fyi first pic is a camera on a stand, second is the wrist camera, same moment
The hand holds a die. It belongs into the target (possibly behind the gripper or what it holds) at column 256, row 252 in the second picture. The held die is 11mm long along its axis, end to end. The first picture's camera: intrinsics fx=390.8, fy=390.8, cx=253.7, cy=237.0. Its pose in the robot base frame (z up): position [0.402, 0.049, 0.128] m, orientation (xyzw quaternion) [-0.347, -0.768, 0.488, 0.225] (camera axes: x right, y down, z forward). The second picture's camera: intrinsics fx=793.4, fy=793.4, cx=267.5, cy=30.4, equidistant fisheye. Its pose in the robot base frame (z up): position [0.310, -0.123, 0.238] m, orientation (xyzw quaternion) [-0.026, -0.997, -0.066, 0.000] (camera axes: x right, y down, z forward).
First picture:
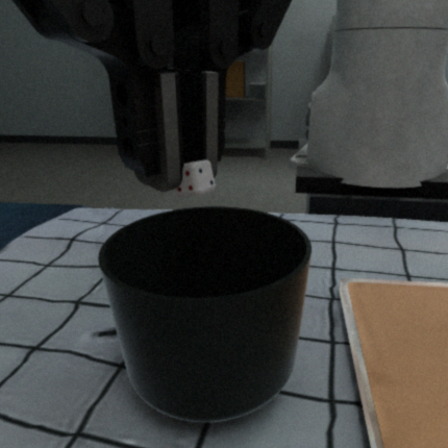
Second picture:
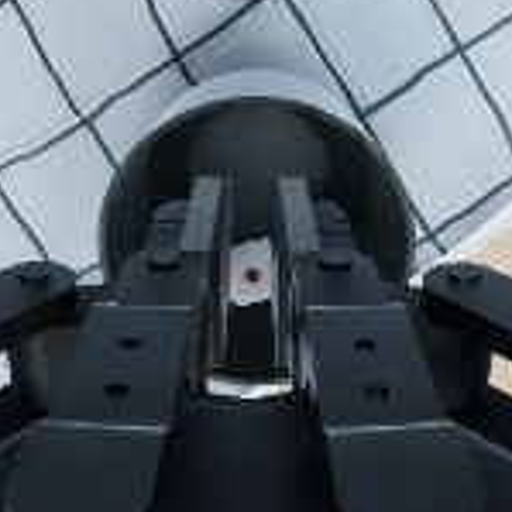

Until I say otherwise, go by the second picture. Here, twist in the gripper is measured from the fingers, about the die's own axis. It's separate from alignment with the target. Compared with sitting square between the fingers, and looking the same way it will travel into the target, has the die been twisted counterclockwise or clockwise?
counterclockwise
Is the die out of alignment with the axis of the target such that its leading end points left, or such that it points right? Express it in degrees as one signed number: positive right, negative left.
0
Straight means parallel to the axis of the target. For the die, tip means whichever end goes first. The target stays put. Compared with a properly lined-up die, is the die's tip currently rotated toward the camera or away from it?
The tip is rotated 15° away from the camera.
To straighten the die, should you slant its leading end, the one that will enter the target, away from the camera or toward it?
toward
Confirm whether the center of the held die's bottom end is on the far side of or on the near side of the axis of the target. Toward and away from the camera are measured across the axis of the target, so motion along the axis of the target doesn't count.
near side
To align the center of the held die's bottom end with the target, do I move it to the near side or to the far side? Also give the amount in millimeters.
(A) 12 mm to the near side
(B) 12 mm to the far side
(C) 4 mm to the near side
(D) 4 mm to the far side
D
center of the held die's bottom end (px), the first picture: (196, 194)
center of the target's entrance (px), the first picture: (207, 242)
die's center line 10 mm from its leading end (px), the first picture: (190, 166)
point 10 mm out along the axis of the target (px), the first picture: (206, 217)
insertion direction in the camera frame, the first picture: [-0.01, 0.91, 0.42]
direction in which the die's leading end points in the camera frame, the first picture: [0.18, 0.96, 0.24]
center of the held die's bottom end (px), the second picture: (253, 266)
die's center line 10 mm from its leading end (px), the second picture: (252, 274)
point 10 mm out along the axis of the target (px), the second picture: (255, 270)
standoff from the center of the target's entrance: 18 mm
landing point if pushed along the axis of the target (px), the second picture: (254, 235)
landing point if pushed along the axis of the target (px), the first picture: (199, 239)
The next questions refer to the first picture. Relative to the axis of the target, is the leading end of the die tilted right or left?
right
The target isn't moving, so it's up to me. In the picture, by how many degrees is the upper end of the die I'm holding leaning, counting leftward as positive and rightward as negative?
9°
